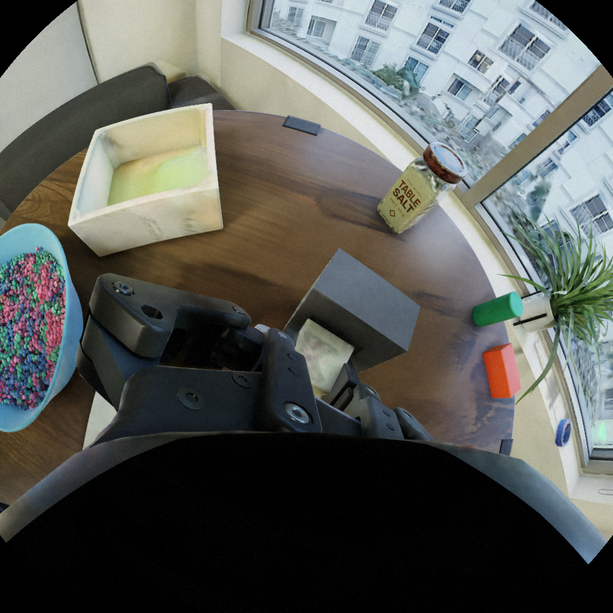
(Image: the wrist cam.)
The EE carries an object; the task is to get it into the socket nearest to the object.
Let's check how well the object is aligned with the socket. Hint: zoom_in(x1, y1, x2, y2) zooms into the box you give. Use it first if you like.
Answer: zoom_in(250, 270, 380, 400)
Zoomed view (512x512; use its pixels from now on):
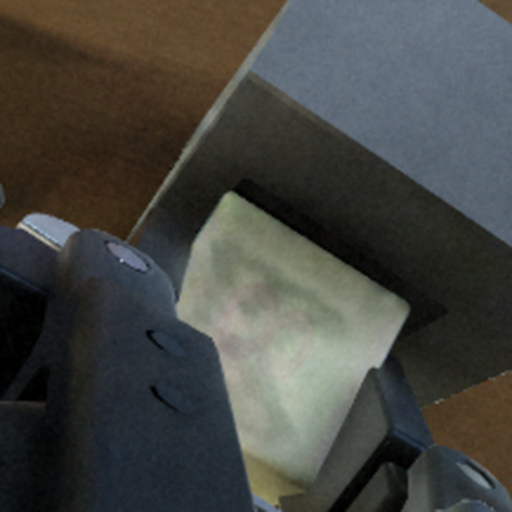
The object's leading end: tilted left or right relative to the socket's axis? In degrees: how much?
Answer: 2 degrees right
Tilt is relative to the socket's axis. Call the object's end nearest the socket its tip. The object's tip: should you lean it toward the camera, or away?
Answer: away
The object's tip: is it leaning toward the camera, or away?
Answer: toward
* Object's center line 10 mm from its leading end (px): (258, 335)
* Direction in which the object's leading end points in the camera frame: [0.49, -0.72, 0.49]
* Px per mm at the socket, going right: 6.5
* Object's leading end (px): (290, 281)
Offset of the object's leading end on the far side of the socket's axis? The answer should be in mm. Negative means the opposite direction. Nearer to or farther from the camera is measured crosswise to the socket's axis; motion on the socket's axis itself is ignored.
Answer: -4.9
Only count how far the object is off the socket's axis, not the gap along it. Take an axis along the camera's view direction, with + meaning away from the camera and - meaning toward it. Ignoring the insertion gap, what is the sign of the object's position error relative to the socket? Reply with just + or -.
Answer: -
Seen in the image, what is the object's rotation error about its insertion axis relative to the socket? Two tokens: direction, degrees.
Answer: anticlockwise 5
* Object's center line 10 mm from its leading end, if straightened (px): (260, 336)
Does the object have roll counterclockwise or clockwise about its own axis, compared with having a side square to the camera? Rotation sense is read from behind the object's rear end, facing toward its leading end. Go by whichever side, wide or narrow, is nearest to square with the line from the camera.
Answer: Clockwise
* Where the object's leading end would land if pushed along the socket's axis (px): (299, 265)
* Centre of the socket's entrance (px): (301, 283)
